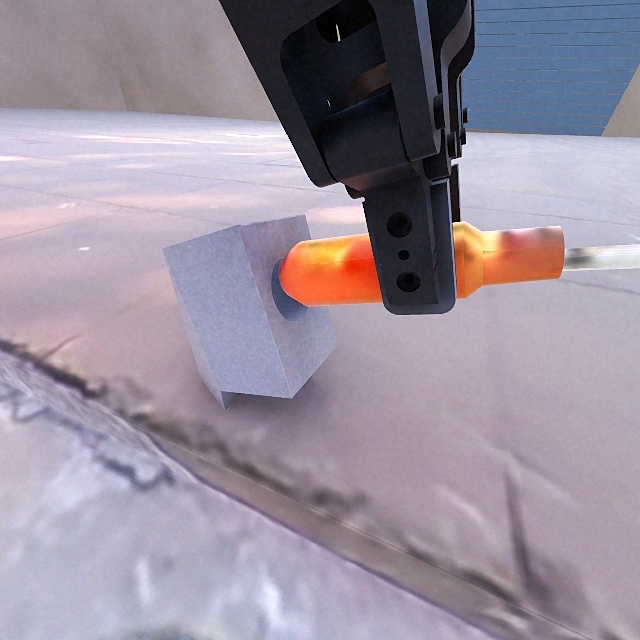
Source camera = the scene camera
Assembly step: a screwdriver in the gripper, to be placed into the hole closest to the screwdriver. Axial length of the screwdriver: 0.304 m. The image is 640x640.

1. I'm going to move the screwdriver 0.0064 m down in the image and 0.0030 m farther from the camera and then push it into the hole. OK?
No. Tilt the screwdriver's tail end 4° up in the image, pivoting on its leading end. Then make that move, and push it straight in.
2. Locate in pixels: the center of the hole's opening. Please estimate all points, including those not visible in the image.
(292, 289)
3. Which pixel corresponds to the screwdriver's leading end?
(290, 275)
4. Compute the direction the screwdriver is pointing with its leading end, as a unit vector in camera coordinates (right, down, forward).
[-0.87, -0.02, 0.49]
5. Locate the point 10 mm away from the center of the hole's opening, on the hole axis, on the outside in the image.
(309, 286)
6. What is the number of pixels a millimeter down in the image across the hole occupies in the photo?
2.1
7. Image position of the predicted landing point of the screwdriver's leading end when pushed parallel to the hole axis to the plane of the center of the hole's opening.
(286, 276)
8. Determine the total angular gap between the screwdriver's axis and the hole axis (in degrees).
4
